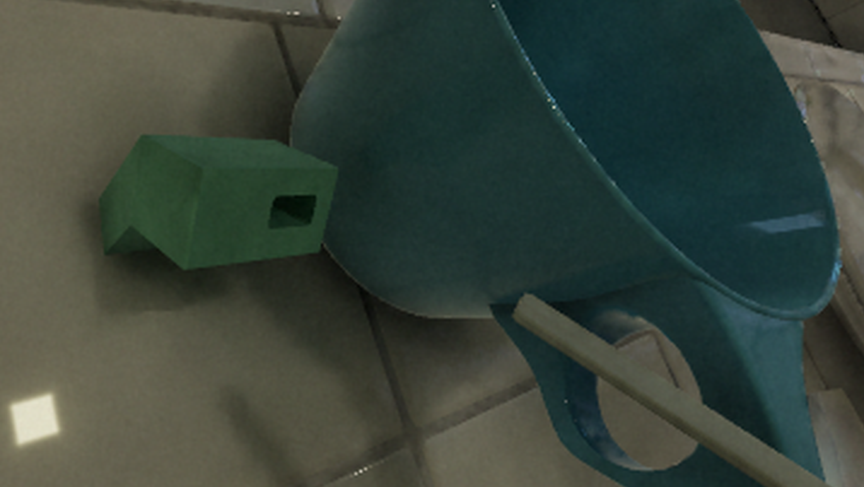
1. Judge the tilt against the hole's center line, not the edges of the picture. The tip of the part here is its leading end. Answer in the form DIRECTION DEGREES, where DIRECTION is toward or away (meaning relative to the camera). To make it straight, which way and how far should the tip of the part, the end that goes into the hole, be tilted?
away 26
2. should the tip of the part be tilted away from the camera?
yes
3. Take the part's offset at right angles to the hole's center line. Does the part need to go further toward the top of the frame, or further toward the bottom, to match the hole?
Further toward the bottom
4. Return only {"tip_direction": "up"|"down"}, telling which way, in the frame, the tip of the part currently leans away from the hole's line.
{"tip_direction": "up"}
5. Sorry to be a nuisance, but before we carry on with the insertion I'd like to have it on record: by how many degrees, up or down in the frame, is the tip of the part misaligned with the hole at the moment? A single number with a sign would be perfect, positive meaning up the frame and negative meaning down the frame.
+7°
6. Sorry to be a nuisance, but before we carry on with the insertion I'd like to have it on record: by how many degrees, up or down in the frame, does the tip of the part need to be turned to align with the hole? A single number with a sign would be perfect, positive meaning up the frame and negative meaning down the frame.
-7°
